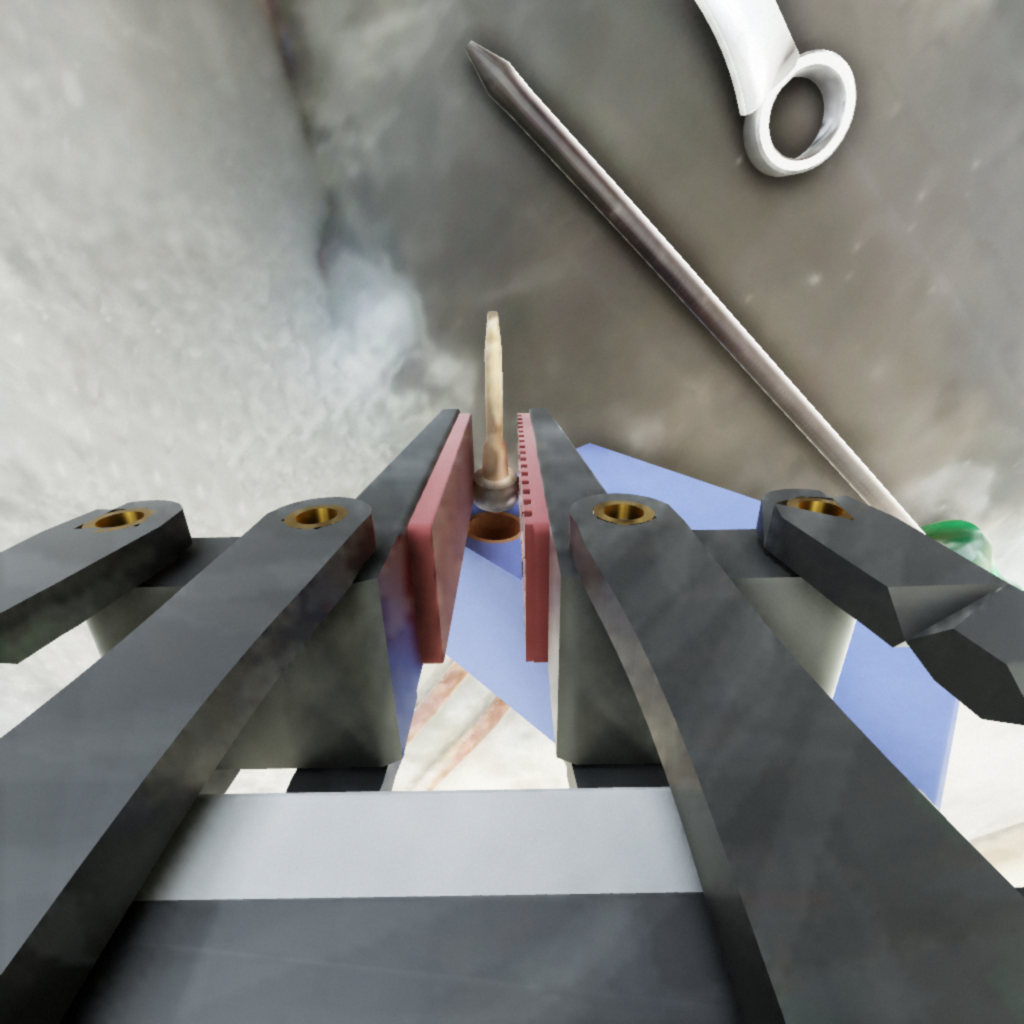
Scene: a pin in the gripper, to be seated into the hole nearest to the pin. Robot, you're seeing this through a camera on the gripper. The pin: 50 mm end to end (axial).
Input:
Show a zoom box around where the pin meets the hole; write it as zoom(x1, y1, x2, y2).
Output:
zoom(370, 250, 660, 540)
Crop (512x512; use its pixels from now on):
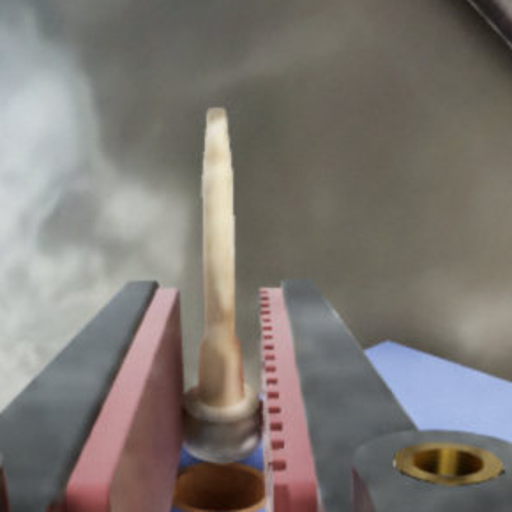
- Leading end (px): (222, 449)
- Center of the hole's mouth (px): (220, 488)
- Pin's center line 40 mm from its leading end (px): (218, 192)
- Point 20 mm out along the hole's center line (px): (222, 362)
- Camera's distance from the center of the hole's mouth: 12.8 cm
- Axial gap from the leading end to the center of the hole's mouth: 3.9 mm
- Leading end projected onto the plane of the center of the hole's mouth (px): (221, 471)
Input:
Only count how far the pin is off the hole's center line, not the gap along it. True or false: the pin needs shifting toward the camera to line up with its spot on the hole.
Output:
True
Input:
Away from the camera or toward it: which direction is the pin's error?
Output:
Away from the camera.
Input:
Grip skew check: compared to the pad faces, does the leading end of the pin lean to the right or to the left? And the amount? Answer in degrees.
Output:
Left, 1°
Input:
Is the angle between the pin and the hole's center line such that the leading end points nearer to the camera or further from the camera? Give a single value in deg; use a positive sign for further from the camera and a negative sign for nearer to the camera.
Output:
11
